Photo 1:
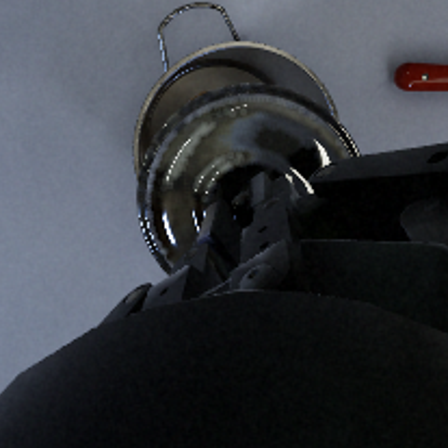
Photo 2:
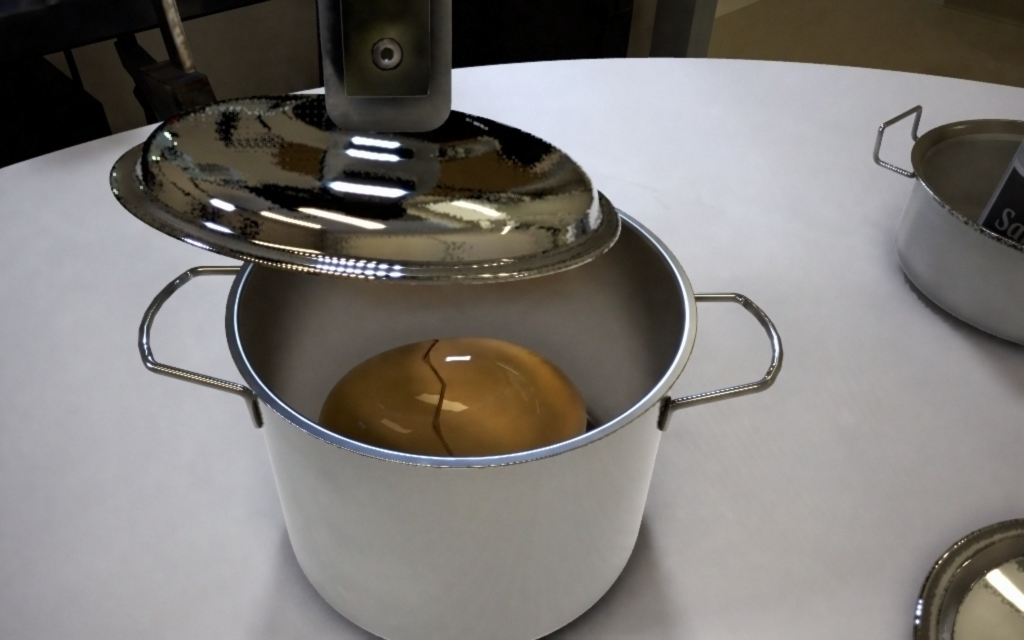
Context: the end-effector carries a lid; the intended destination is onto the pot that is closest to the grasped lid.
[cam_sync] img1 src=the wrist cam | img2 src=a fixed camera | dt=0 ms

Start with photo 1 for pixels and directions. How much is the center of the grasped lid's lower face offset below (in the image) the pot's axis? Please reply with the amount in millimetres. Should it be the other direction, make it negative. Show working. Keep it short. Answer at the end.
Leading end at (253, 201), pot at (244, 151)
Gap along the axis ≈ 19.1 mm
Pushed straight on, it lands at (243, 192)
Its miss has a component of 40.8 px down in the image
Scale that way ≈ 2.22 px/mm
Offset = 40.8 / 2.22 = 18.4 mm
=> 18.4

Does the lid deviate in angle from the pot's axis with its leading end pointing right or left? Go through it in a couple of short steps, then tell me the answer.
Leading end at (253, 201)
10 mm back along its center line: (251, 207)
If it were straight, that would be at (258, 207)
The difference has a component of 6.7 px left
At about 2.51 px/mm, that's 6.7 / 2.51 = 2.7 mm
Its tail end leans asin(2.7 / 10) = 16° that way, so its leading end points right
=> Right
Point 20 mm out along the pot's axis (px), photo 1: (254, 157)
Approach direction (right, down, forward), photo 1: [-0.26, -0.14, 0.96]
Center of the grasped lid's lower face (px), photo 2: (380, 184)
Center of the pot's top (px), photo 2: (465, 286)
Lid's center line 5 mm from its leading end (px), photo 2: (382, 159)
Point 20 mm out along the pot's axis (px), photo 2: (464, 203)
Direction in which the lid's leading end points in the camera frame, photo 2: [-0.14, 0.89, 0.43]
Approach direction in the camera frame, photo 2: [-0.03, 0.77, 0.64]
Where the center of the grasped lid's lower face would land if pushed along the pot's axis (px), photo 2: (387, 263)
